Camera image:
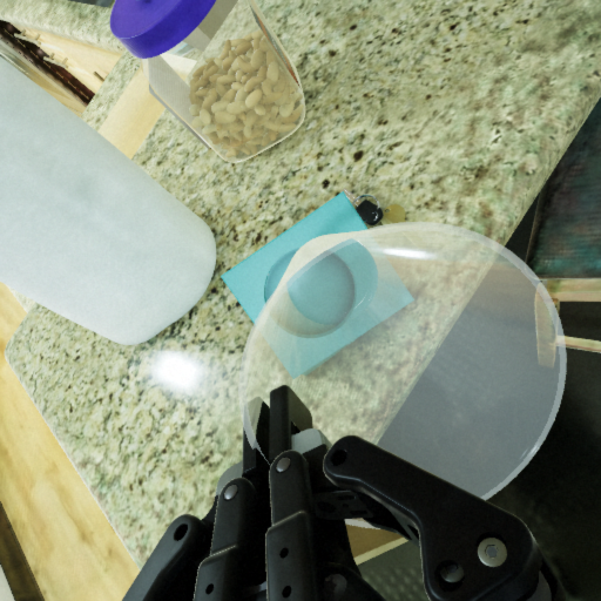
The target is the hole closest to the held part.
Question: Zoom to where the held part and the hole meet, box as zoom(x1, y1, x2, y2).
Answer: zoom(200, 170, 440, 410)
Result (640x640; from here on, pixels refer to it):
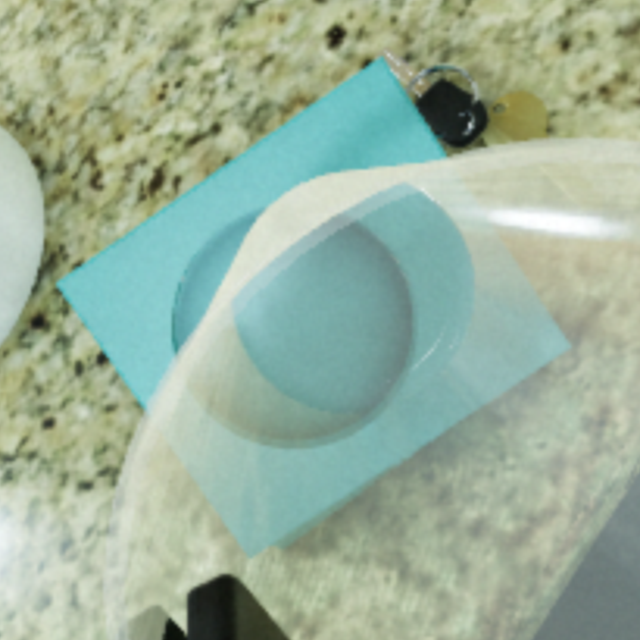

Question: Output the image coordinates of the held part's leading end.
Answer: [351, 292]

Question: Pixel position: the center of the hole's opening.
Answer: [294, 328]

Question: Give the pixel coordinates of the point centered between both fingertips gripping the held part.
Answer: [208, 636]

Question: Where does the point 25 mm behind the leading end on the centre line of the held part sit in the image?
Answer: [364, 311]

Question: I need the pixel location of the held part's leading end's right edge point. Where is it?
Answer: [463, 290]

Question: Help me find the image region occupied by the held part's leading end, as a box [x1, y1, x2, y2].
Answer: [239, 179, 462, 400]

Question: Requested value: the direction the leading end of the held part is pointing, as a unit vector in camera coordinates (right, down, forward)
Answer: [-0.06, -0.24, 0.97]

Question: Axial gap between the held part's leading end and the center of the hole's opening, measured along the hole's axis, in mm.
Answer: Unclear when looking along the axis: probably 0 to 17 mm. A side view would settle it.

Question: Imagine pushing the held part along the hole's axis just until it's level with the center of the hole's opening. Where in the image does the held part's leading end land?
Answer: [350, 290]

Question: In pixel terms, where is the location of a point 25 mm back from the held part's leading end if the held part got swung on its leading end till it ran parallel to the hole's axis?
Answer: [357, 301]

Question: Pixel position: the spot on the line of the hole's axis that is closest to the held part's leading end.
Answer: [294, 330]

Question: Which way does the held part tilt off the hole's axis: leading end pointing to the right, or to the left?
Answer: Left

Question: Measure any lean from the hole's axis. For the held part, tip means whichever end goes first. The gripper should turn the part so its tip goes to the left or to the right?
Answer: So the tip goes to the right.

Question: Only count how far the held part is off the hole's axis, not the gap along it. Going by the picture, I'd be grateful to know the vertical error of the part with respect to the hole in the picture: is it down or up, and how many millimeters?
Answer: Up, 10.7 mm

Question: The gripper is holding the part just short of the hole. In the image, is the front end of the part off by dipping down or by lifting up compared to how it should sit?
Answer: up

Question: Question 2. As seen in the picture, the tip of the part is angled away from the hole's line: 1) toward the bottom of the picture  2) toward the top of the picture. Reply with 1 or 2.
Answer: 2
